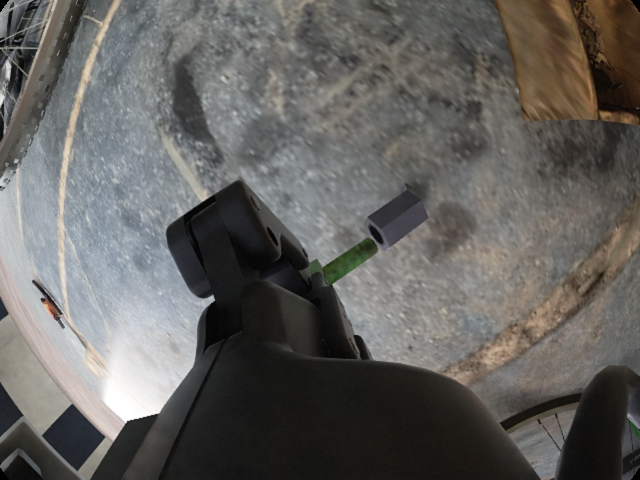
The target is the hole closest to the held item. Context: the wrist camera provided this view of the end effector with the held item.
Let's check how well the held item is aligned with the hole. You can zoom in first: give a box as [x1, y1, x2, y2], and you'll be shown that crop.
[310, 200, 410, 300]
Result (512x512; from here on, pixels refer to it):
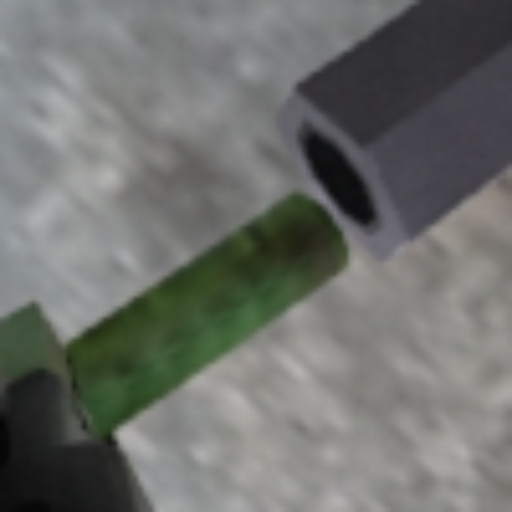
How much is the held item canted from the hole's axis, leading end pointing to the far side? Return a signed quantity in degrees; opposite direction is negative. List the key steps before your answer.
If it were straight, the held item would be seen about 73° from end-on
It's seen about 67° from end-on
Its back end leans 73 - 67 = 6° to the near side, so its leading end points to the far side
Answer: 6
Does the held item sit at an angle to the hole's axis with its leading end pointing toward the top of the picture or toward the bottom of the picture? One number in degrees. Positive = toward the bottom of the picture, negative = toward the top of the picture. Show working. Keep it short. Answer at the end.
Leading end at [323, 228]
30 mm back along its center line: [138, 354]
If it were straight, that would be at [136, 359]
The difference has a component of 3.5 px toward the top of the picture
At about 7.98 px/mm, that's 3.5 / 7.98 = 0.4 mm
Its back end leans asin(0.4 / 30) = 1° that way, so its leading end points toward the bottom of the picture
Answer: 1
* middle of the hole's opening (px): [338, 178]
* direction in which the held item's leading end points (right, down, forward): [0.82, -0.52, 0.24]
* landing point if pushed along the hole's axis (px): [356, 204]
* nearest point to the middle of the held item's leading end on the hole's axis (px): [305, 202]
